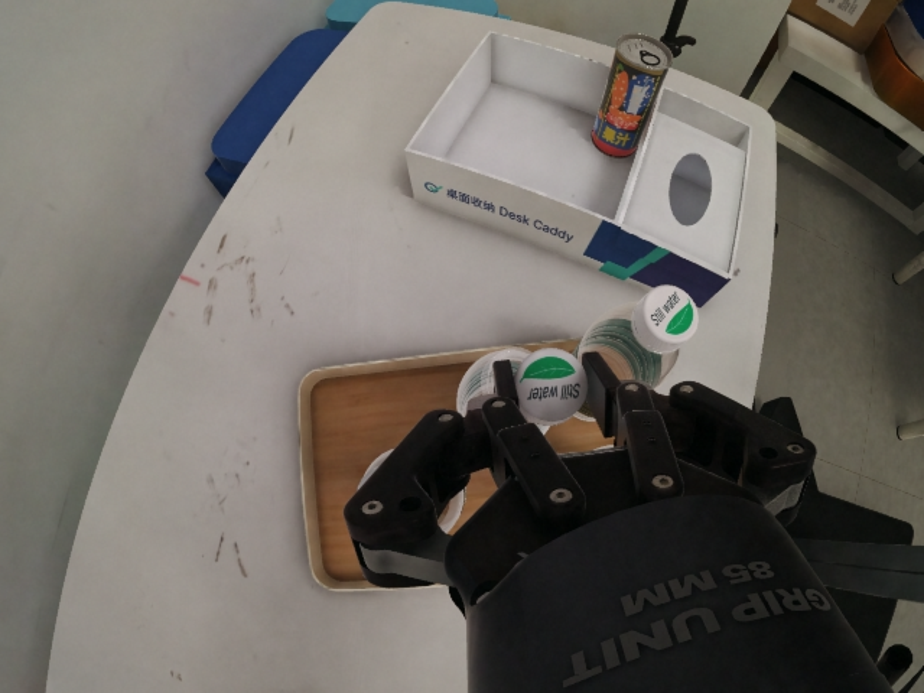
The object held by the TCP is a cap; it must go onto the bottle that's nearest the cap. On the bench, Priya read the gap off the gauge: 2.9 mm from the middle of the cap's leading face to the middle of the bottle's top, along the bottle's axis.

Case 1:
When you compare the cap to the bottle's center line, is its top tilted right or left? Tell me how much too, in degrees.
2° left

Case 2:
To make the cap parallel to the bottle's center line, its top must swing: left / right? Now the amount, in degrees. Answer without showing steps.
2° right

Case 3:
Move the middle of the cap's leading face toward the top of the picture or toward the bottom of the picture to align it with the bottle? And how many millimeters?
8 mm up
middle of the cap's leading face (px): (547,389)
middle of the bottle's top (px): (516,373)
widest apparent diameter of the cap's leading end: 72 px
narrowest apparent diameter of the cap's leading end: 71 px
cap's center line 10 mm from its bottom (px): (550,386)
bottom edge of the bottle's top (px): (516,401)
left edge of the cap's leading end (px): (511,390)
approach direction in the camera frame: [0.03, 0.29, 0.96]
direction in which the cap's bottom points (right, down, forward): [0.06, 0.25, 0.97]
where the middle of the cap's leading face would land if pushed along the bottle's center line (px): (546,391)
